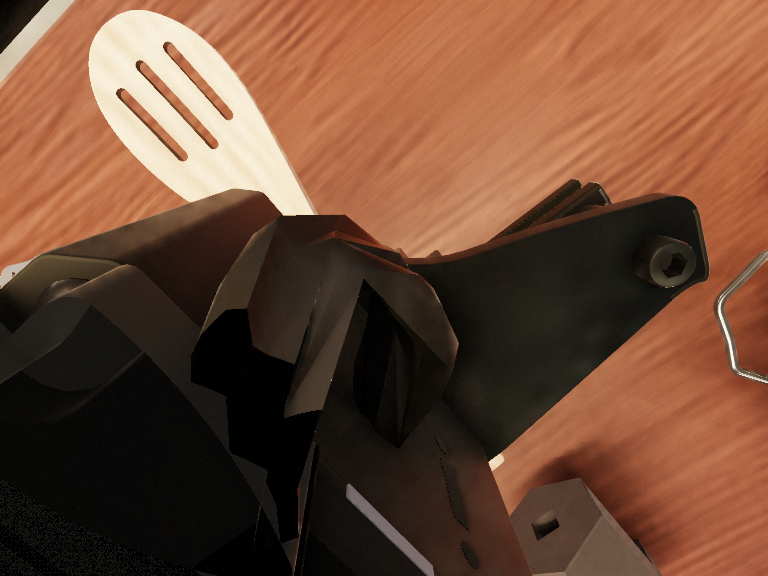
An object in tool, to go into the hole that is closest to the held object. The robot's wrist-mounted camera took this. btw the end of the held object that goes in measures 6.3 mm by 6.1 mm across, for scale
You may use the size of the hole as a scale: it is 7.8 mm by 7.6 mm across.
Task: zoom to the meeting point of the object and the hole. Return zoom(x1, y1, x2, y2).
zoom(450, 416, 610, 576)
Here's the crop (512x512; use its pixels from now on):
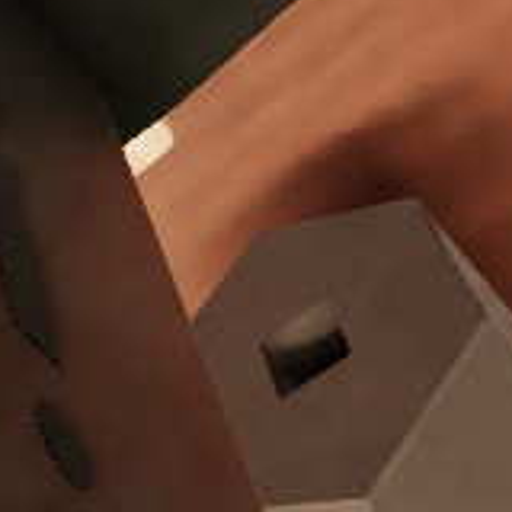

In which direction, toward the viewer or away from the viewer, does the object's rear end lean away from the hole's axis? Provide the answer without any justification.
toward
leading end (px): (143, 145)
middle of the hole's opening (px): (303, 347)
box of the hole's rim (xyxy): [258, 297, 352, 400]
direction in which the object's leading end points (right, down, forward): [0.64, 0.74, 0.21]
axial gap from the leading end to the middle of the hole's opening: 24.7 mm
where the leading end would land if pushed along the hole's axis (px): (315, 346)
